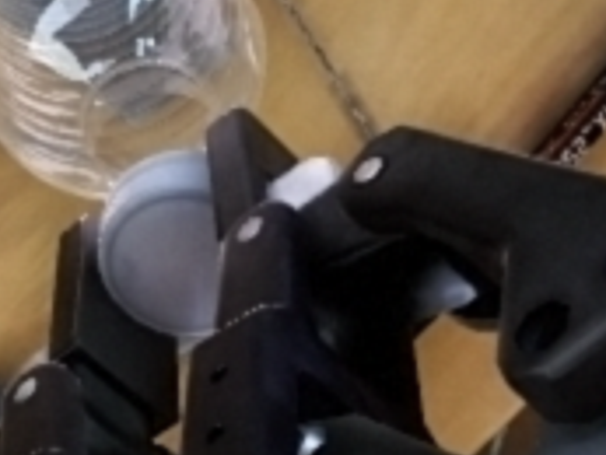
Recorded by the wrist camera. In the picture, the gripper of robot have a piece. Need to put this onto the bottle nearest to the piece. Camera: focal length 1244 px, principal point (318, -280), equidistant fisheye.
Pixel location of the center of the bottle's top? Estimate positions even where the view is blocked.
(151, 130)

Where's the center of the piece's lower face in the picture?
(190, 229)

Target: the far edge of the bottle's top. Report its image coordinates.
(178, 190)

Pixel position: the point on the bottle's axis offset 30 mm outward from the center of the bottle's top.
(186, 206)

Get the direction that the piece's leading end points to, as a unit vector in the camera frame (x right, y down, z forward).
[-0.04, -0.05, 1.00]

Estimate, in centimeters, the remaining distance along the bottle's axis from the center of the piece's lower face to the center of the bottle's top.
3.39 cm

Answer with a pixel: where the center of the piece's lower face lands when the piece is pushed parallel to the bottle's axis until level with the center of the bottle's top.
(151, 140)

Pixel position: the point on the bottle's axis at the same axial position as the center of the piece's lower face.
(191, 217)

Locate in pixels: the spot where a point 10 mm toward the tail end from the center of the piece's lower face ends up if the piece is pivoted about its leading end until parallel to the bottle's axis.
(205, 260)

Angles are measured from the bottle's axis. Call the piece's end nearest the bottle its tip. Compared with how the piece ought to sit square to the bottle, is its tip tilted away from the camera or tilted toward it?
Away from the camera

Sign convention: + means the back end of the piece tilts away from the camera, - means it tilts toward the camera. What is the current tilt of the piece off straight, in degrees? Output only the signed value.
-8.8

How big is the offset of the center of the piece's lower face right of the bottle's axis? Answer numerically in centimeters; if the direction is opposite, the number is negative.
-0.09

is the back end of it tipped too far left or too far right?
left

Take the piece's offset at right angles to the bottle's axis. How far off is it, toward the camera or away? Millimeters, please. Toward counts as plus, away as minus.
-2.0 mm

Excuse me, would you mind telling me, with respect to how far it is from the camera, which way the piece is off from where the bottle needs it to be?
Too far from the camera

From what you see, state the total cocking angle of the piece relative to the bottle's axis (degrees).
16.1°
